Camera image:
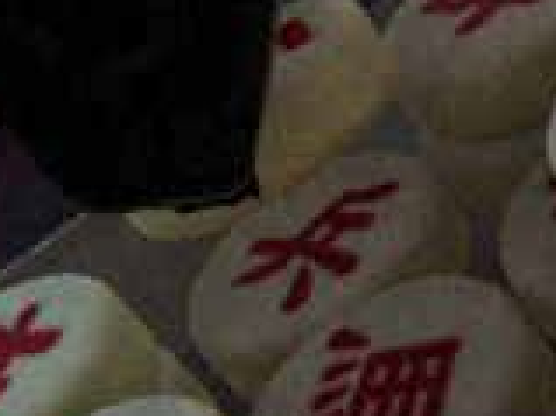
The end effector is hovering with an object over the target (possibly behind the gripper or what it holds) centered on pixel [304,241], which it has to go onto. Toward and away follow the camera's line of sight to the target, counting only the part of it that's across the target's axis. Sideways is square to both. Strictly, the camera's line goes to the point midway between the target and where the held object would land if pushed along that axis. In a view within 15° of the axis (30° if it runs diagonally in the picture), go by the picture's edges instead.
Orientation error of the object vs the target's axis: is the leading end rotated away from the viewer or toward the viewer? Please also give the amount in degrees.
toward, 8°

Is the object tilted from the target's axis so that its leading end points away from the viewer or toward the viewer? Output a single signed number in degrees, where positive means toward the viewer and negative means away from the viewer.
8

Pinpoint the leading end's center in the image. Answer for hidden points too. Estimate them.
(276, 151)

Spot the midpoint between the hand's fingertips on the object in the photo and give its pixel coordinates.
(196, 120)

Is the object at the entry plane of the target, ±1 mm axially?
no

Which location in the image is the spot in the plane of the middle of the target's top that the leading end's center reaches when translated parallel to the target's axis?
(334, 225)

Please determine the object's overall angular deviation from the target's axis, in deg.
8°
